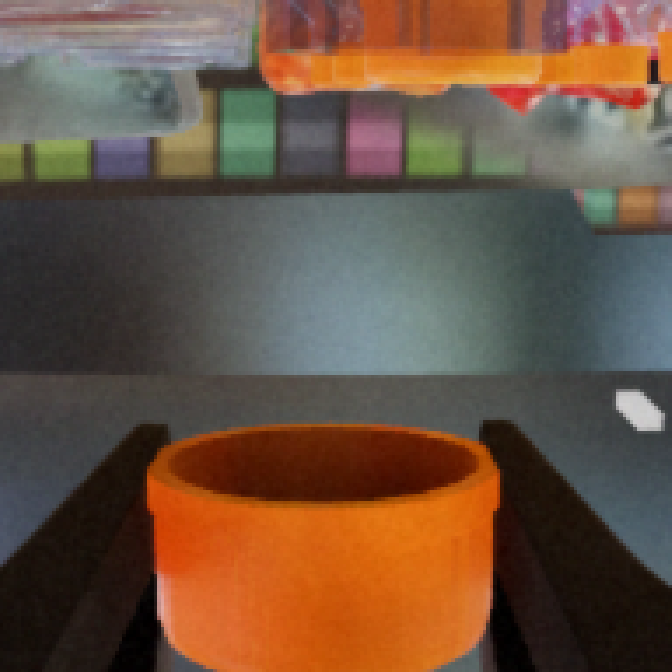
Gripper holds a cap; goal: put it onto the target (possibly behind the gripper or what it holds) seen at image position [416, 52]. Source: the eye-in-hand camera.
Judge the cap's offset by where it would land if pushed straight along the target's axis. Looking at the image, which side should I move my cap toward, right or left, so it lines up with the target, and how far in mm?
Right, 8.0 mm
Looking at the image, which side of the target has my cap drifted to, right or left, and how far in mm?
Left, 8.0 mm
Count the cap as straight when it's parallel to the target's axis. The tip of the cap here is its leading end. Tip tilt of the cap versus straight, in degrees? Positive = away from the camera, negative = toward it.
+4°
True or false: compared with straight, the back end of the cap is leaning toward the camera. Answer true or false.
true
